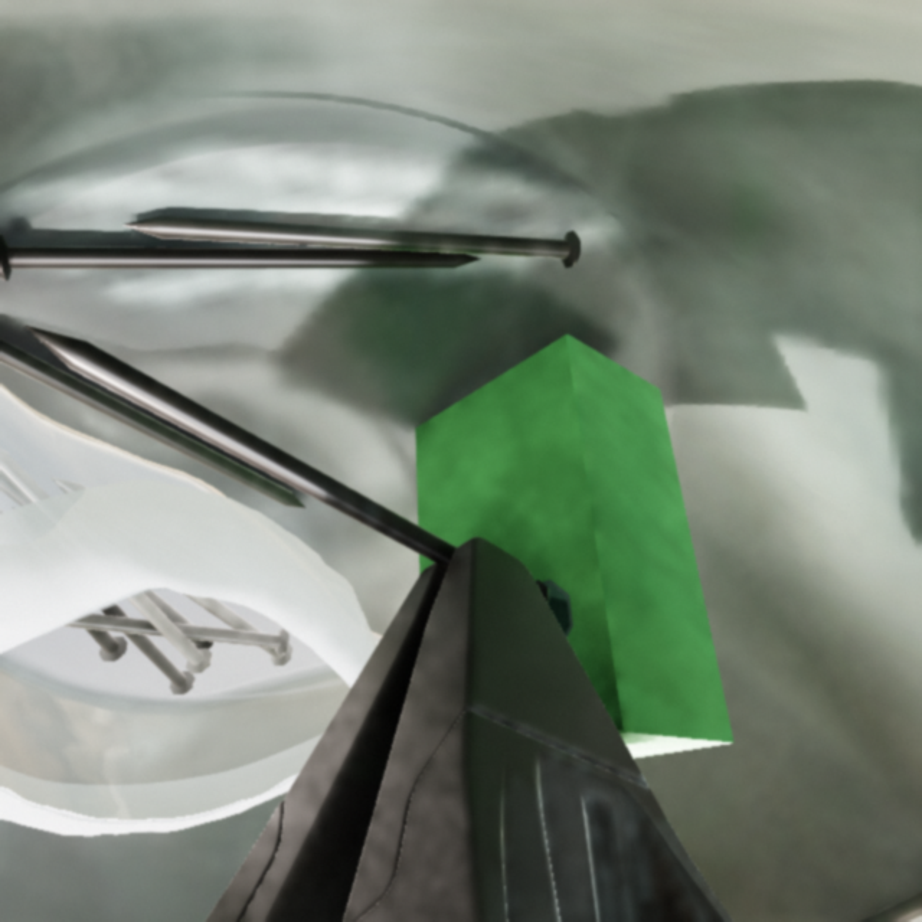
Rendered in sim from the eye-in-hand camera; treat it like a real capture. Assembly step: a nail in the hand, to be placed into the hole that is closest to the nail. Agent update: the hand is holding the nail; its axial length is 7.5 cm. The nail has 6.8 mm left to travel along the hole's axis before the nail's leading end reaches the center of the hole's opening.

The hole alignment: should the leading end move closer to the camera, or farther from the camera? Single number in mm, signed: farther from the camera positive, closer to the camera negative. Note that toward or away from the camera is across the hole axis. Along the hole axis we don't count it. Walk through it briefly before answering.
Leading end at [535, 603], hole at [542, 619]
Gap along the axis ≈ 6.8 mm
Pushed straight in, it lands at [564, 610]
Its miss has a component of 19.9 px closer to the camera
Scale that way ≈ 4.83 px/mm
Offset = 19.9 / 4.83 = 4.1 mm
Answer: 4.1

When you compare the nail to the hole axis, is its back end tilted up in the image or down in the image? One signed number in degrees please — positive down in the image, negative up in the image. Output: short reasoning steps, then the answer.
Leading end at [535, 603]
50 mm back along its center line: [245, 445]
If it were straight, that would be at [225, 527]
The difference has a component of 86.4 px up in the image
At about 9.01 px/mm, that's 86.4 / 9.01 = 9.6 mm
Its back end leans asin(9.6 / 50) = 11° that way, so its leading end points down in the image
Answer: -11

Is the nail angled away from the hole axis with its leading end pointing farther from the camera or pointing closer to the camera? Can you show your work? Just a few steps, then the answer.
If it were straight, the nail would be seen about 43° from end-on
It's seen about 48° from end-on
Its back end leans 48 - 43 = 5° farther from the camera, so its leading end points closer to the camera
Answer: Closer

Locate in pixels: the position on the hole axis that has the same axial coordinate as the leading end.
[513, 612]
